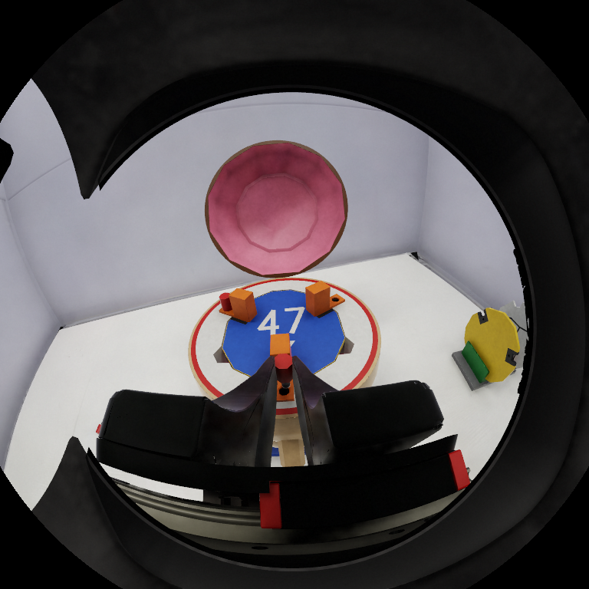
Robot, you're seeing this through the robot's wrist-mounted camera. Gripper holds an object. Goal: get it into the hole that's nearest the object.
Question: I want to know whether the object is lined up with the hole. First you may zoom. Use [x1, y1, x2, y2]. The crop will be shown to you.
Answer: [240, 320, 340, 420]
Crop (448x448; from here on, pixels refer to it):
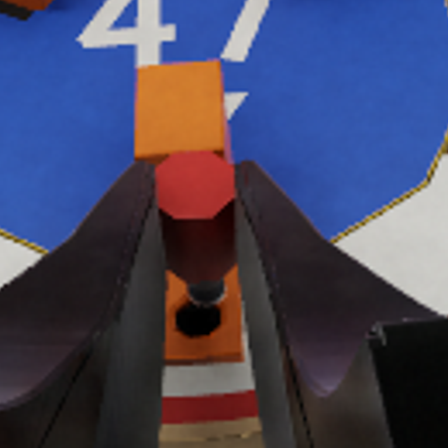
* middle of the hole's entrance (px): [197, 315]
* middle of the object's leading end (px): [208, 301]
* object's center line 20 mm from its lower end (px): [198, 231]
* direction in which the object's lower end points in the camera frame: [0.04, 0.81, 0.59]
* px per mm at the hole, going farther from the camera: 5.1
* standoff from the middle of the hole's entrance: 4.8 mm
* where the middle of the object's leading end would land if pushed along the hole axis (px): [210, 316]
